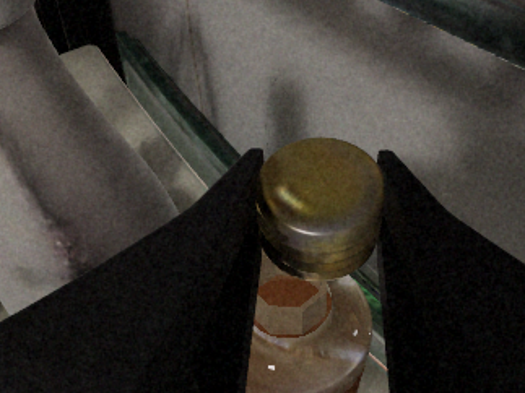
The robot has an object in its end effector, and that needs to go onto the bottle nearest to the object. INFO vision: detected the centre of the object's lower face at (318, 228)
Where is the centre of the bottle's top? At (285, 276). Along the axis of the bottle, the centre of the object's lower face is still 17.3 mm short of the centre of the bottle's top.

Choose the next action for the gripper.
Tilt the object's upper end 5° to the far side, pivoting on its bottom. Move the object 0.0077 m left and 0.0024 m to the near side. Then push it straight on.
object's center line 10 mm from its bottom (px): (319, 204)
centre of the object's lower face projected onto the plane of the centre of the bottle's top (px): (317, 267)
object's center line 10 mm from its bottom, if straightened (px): (318, 201)
